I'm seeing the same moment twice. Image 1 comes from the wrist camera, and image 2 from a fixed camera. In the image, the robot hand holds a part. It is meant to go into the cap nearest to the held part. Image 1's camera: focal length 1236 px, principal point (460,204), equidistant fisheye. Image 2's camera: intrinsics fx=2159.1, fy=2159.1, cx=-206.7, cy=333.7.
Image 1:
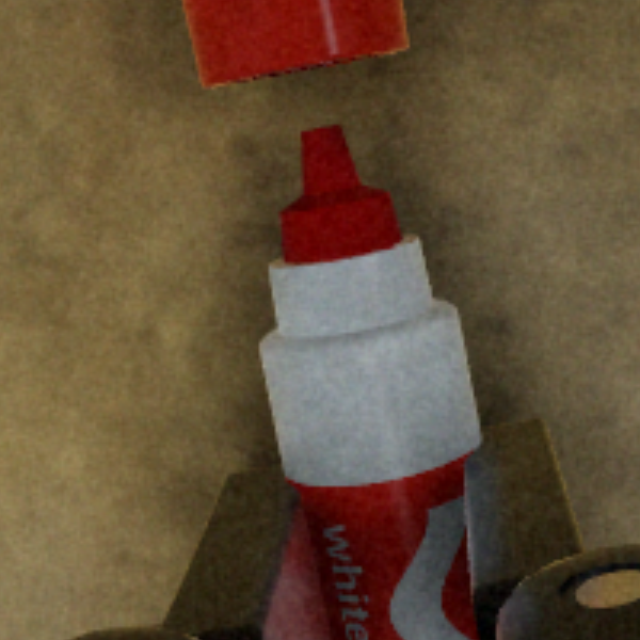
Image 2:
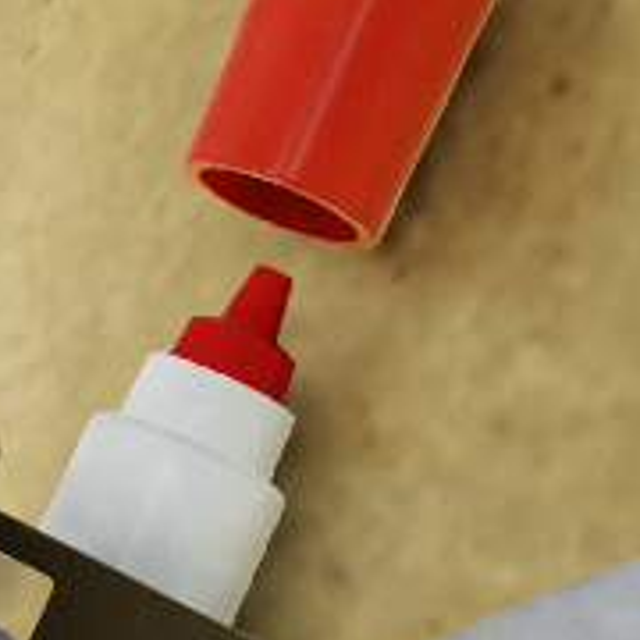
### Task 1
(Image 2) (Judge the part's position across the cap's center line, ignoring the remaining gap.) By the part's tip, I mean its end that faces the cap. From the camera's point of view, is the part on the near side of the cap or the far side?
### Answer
The far side.
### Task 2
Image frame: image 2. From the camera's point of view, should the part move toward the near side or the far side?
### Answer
Toward the near side.
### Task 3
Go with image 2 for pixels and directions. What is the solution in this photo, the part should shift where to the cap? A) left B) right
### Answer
A
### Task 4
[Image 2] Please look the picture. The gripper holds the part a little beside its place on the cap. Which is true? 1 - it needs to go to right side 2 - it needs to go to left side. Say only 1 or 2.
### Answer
2
